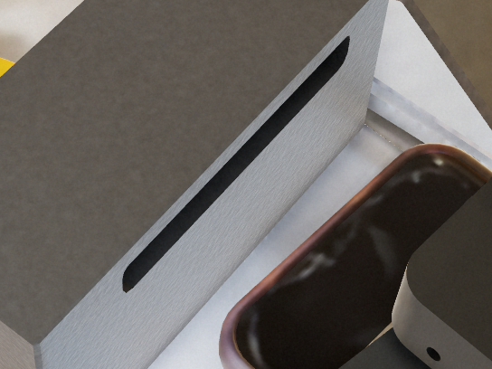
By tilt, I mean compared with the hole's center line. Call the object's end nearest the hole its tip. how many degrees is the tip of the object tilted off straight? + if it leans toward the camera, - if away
-2°

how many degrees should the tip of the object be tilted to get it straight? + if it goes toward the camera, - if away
+2°

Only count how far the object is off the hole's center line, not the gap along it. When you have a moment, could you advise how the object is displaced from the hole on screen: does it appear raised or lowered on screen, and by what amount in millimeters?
Lowered, 3.7 mm

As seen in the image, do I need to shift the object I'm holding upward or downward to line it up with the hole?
upward

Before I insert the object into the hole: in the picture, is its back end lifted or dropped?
Dropped

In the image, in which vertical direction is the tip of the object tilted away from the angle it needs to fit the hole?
Up

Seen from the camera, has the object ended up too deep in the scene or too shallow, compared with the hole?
Too deep

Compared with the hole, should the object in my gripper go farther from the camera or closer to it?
It should go closer to the camera.

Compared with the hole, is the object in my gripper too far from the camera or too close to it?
It's too far from the camera.
